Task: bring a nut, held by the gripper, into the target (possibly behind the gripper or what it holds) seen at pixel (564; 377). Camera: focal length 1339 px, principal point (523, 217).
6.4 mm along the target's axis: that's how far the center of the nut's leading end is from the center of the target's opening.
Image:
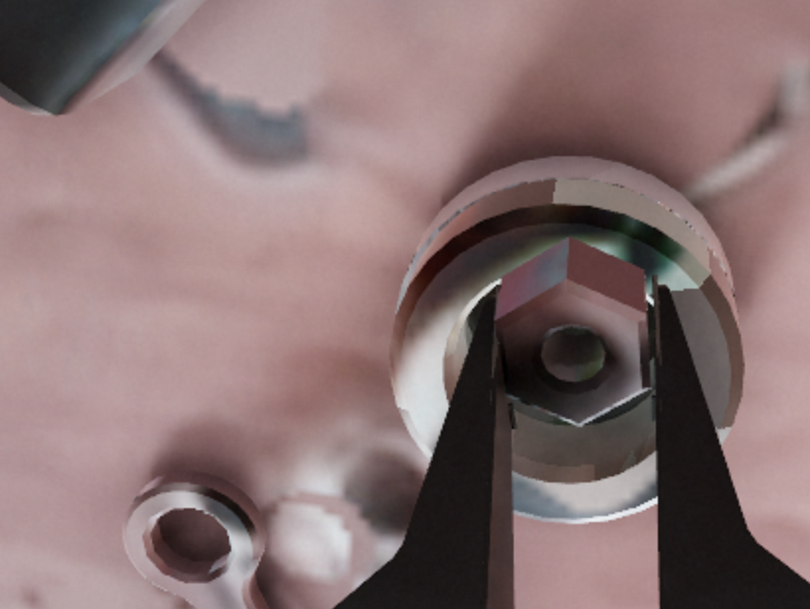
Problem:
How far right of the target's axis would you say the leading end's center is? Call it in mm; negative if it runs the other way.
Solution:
0.1
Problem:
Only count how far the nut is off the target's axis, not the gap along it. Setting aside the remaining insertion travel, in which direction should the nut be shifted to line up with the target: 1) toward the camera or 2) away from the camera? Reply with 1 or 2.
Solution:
2
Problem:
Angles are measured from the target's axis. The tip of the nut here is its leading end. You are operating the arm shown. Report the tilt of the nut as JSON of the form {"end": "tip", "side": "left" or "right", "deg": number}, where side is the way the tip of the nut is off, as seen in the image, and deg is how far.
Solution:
{"end": "tip", "side": "left", "deg": 2}
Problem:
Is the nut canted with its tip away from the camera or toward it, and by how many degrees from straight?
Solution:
Tip toward the camera, 5°
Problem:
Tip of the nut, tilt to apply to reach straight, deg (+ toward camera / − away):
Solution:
-5°
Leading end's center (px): (575, 305)
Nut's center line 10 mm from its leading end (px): (572, 359)
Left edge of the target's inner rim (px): (446, 360)
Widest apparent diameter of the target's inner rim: 239 px
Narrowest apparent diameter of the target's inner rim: 212 px
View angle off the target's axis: 28 degrees
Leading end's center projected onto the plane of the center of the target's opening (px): (579, 279)
